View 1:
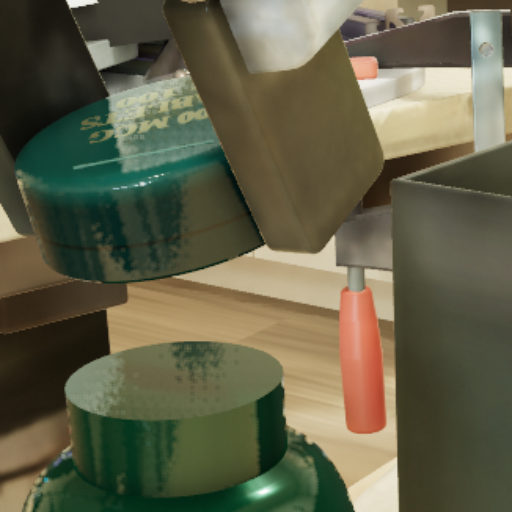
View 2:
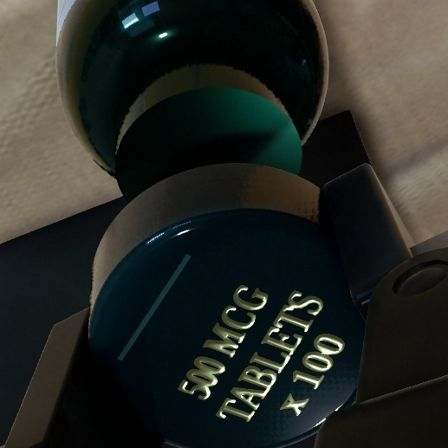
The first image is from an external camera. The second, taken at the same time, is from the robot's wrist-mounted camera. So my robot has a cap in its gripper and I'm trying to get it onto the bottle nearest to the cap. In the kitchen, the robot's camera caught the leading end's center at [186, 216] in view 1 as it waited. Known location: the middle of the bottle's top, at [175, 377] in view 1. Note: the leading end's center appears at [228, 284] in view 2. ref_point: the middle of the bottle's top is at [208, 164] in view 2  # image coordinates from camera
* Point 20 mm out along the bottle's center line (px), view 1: [164, 242]
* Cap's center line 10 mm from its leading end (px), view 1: [166, 150]
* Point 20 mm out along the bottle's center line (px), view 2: [224, 252]
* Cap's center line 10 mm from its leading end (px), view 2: [235, 326]
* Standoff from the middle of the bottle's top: 23 mm
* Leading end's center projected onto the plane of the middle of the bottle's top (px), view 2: [211, 181]
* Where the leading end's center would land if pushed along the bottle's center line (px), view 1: [197, 372]
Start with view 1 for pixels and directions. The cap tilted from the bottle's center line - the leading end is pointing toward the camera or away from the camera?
Away
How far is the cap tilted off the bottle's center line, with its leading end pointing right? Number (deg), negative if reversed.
11.5
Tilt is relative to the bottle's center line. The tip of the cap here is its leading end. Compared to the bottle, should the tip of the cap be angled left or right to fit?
Left.
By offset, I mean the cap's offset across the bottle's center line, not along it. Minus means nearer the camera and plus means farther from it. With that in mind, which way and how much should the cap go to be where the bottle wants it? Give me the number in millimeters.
-2 mm
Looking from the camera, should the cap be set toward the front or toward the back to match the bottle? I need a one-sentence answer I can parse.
It should be set toward the front.
